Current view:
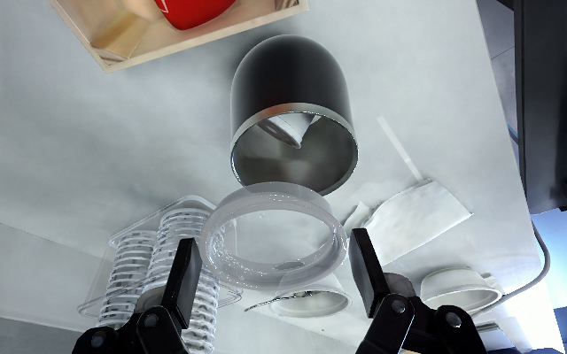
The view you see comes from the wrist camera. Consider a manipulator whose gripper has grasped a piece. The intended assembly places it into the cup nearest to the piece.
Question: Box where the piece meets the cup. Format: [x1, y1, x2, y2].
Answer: [140, 50, 380, 290]
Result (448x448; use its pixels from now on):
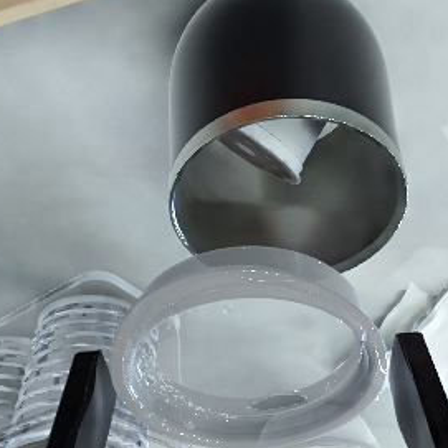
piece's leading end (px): [251, 332]
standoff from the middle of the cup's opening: 35.2 mm
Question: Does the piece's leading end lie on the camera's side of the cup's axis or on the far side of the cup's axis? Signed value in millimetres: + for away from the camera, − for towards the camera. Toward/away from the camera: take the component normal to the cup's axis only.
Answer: +16.1
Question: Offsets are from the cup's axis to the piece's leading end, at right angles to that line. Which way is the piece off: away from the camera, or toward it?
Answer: away
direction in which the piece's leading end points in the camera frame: [-0.04, -0.64, 0.77]
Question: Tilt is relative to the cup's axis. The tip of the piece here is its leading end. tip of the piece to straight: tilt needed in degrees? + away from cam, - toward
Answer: -8°
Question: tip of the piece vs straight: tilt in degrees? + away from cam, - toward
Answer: +8°
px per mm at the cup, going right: 3.0
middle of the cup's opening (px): [288, 213]
